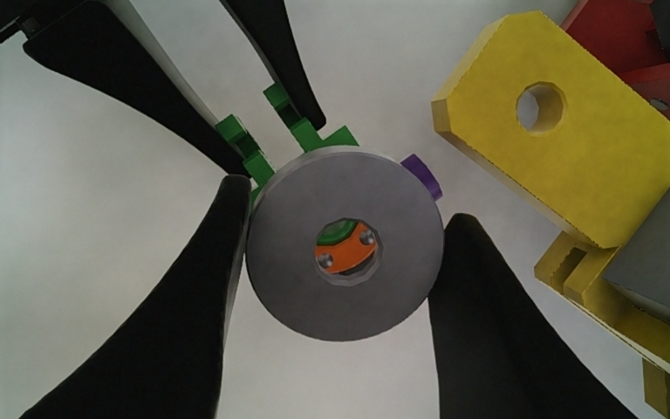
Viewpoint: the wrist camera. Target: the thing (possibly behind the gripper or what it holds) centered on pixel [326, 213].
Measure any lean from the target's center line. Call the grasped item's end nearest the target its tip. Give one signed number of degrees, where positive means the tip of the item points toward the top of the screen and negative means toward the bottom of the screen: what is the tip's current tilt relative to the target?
8
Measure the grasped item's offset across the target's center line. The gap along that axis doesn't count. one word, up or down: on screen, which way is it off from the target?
down
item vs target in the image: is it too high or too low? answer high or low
low
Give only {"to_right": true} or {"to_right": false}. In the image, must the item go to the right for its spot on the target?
{"to_right": false}
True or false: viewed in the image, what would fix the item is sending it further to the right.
False
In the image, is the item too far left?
No
